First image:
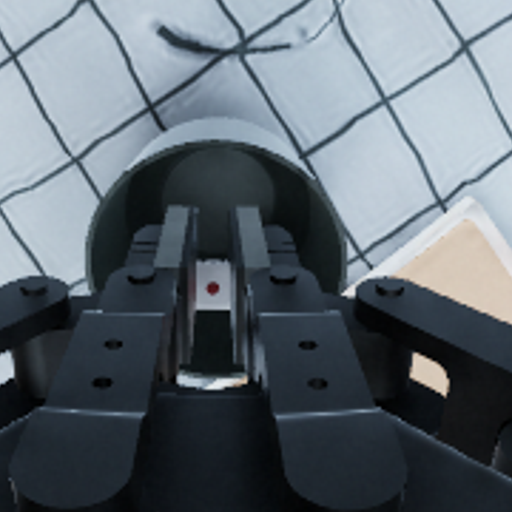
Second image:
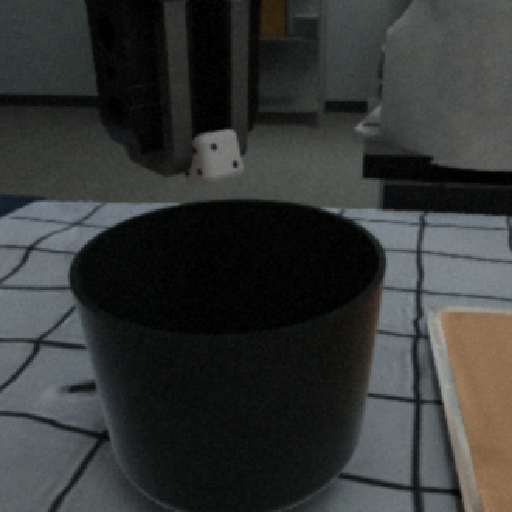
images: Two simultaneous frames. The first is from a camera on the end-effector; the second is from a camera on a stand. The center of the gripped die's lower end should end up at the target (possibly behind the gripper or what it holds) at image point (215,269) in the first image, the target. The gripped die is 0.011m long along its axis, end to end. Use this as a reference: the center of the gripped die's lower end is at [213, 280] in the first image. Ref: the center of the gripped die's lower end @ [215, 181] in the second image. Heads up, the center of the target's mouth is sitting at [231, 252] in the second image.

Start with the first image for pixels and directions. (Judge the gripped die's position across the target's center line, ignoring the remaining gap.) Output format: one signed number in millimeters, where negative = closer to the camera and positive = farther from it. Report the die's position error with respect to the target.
-4

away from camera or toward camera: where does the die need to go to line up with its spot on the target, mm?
away from camera, 4 mm

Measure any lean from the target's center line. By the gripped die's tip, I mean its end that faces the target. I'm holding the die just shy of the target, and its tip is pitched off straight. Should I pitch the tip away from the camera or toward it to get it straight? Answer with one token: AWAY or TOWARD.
TOWARD

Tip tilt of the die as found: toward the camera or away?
As found, the tip is tilted 15° away from the camera.

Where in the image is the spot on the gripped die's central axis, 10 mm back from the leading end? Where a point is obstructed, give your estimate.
[212, 287]

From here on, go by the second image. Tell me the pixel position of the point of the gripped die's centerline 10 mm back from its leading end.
[206, 138]

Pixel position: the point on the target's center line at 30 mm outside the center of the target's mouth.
[225, 132]

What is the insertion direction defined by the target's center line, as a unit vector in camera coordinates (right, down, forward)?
[-0.01, 0.91, 0.42]

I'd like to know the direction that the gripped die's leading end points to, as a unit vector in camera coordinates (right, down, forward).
[0.18, 0.96, 0.24]

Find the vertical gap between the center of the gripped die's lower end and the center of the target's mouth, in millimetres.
18 mm

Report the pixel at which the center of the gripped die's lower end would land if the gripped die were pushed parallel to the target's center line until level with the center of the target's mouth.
[219, 248]

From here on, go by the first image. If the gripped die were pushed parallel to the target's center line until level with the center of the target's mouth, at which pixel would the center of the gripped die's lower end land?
[214, 255]

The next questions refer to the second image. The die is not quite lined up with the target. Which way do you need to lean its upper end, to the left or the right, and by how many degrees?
To the right, 9°

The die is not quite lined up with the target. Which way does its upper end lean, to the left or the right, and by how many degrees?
To the left, 9°

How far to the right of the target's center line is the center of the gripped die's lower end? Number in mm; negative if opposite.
-3

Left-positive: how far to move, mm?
-3 mm
